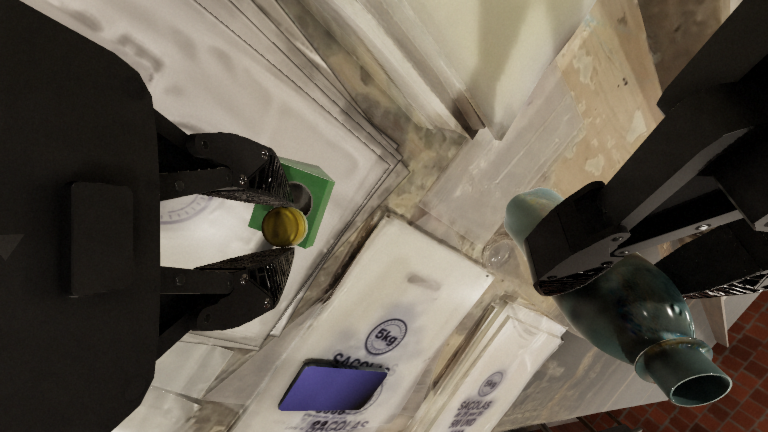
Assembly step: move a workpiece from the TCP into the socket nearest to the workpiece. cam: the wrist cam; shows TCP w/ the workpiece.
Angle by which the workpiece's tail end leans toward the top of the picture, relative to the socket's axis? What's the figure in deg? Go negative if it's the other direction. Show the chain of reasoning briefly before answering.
Leading end at (289, 226)
10 mm back along its center line: (282, 226)
If it were straight, that would be at (282, 228)
The difference has a component of 1.2 px toward the top of the picture
At about 1.46 px/mm, that's 1.2 / 1.46 = 0.8 mm
Its tail end leans asin(0.8 / 10) = 5° that way, so its leading end points toward the bottom of the picture
Answer: +5

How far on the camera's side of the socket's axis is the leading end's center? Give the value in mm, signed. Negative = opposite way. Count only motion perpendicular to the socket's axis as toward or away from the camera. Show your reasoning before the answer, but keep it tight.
Leading end at (289, 226), socket at (292, 202)
Gap along the axis ≈ 13.8 mm
Pushed straight in, it lands at (296, 225)
Its miss has a component of 1.1 px nearer to the camera
Scale that way ≈ 1.26 px/mm
Offset = 1.1 / 1.26 = 0.9 mm
Answer: +0.9

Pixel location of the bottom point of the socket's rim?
(295, 220)

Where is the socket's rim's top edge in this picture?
(290, 183)

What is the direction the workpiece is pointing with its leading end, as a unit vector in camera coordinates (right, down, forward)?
[0.12, 0.03, 0.99]

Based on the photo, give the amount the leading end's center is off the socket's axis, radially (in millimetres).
18.0
